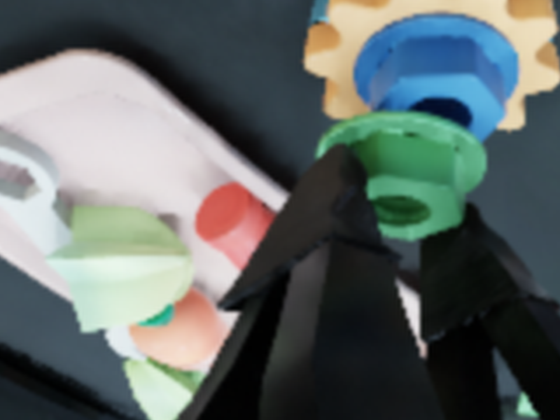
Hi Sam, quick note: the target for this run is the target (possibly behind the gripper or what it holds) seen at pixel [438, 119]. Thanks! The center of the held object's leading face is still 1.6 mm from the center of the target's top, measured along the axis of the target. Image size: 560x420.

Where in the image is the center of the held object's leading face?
(401,158)

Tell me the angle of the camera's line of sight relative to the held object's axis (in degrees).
58

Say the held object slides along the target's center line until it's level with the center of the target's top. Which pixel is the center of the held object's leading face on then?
(401,152)

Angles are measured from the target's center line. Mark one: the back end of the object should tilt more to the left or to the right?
right

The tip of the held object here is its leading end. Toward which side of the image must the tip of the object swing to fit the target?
Left

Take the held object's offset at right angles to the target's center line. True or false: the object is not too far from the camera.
False

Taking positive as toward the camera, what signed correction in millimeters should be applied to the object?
+11 mm

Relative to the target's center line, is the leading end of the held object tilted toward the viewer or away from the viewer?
Toward

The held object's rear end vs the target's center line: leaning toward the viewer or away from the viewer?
Away

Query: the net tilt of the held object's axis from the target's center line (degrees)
5
